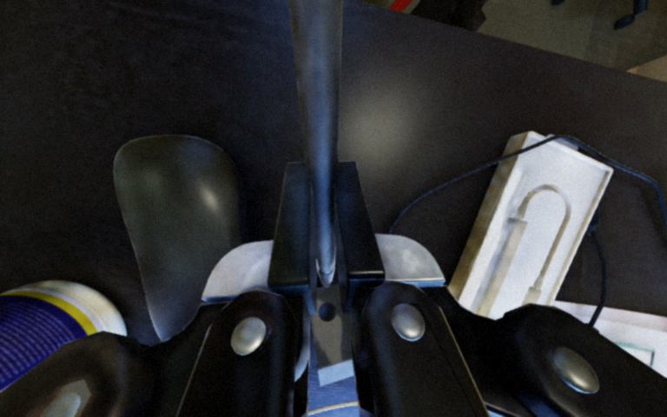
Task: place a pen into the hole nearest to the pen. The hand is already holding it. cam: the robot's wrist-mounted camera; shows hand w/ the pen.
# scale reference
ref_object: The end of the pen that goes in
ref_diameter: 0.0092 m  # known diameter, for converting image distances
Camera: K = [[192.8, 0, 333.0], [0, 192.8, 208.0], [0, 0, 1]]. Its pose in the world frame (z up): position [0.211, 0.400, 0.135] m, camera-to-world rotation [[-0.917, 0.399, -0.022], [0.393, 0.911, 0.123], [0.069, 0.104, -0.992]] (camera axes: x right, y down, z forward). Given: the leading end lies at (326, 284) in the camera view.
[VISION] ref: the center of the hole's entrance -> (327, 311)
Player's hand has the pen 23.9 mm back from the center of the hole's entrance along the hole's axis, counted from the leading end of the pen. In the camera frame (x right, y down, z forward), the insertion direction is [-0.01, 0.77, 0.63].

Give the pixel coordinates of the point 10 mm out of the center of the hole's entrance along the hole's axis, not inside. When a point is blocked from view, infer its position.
(327, 304)

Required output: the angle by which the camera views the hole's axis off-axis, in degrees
23

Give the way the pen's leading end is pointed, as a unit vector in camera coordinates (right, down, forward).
[-0.01, 0.72, 0.69]

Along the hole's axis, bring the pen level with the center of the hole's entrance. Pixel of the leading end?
(326, 304)

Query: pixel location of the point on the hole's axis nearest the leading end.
(327, 292)

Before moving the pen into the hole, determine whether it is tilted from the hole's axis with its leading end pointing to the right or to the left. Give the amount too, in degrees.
1° right

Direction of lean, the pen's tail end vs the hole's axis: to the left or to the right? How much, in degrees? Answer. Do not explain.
1° left

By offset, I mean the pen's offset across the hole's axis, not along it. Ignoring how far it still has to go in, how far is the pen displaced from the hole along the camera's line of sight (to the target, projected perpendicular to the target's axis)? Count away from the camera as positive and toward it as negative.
+4.7 mm

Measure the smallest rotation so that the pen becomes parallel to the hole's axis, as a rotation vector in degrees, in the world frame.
[4, -2, -1]

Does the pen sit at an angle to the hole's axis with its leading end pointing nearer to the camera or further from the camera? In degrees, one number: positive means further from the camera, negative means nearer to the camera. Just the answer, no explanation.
+5

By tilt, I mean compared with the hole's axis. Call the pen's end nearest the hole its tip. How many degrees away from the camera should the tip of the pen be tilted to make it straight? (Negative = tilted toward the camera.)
-5°
